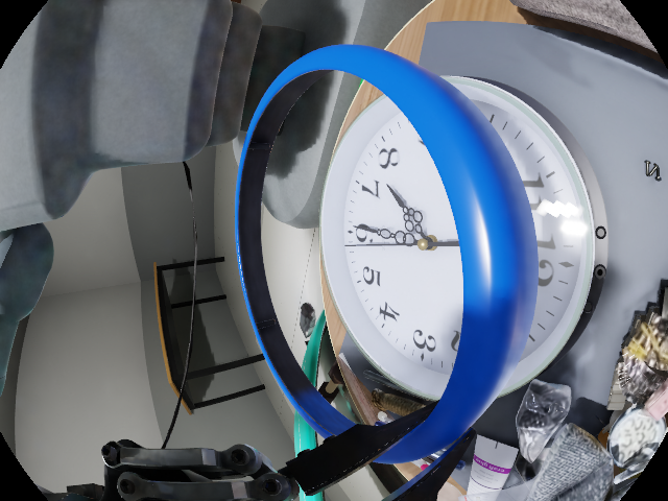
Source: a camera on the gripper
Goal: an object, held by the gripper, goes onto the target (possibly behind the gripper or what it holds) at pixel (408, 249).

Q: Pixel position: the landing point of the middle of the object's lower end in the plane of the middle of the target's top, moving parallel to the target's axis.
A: [376, 252]

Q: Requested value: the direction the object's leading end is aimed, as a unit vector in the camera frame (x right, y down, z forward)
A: [0.82, -0.13, 0.56]

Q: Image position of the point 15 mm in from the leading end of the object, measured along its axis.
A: [305, 265]

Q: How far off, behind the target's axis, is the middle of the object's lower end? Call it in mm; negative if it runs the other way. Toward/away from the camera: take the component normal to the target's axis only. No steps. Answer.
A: 31.6

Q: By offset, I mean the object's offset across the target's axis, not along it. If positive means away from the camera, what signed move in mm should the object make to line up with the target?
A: -31.6 mm

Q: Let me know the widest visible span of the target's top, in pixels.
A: 330

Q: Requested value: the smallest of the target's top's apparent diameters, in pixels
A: 272

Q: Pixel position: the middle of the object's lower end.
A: [325, 262]

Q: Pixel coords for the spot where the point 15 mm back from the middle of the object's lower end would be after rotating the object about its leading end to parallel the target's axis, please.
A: [305, 265]

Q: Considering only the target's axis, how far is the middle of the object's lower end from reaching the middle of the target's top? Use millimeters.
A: 44.0 mm

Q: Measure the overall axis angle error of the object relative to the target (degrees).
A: 0
